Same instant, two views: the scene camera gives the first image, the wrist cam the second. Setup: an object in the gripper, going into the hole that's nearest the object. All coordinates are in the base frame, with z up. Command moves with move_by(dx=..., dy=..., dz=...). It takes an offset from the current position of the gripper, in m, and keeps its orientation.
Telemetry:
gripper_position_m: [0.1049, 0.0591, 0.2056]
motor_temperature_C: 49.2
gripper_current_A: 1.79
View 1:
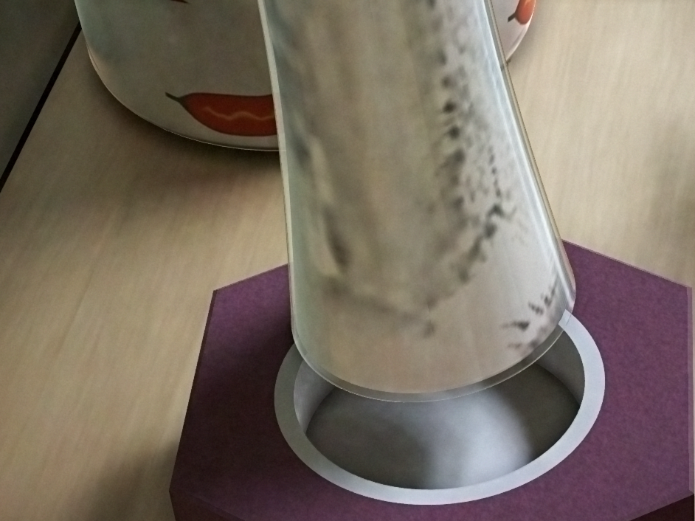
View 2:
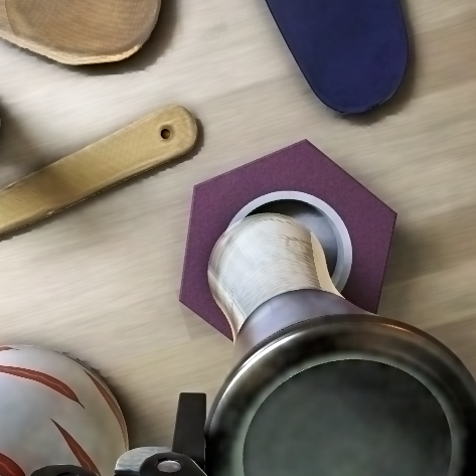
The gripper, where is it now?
[0.1049, 0.0591, 0.2056]
